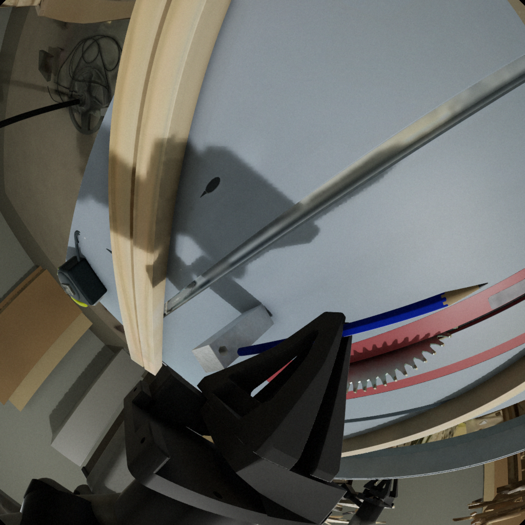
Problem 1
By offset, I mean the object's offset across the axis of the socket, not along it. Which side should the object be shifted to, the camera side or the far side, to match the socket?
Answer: The camera side, 8.1 mm.
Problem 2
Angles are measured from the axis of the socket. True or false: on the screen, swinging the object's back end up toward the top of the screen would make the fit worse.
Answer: False
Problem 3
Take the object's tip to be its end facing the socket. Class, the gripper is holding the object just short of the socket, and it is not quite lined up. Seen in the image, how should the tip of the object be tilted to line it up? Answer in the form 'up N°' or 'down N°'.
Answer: down 4°
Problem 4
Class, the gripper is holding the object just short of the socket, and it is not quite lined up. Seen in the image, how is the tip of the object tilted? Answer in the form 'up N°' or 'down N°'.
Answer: up 4°
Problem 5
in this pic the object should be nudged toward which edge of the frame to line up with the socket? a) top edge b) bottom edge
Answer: a
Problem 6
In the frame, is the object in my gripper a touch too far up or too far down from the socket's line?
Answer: down
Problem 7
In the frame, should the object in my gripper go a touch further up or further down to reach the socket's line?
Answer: up
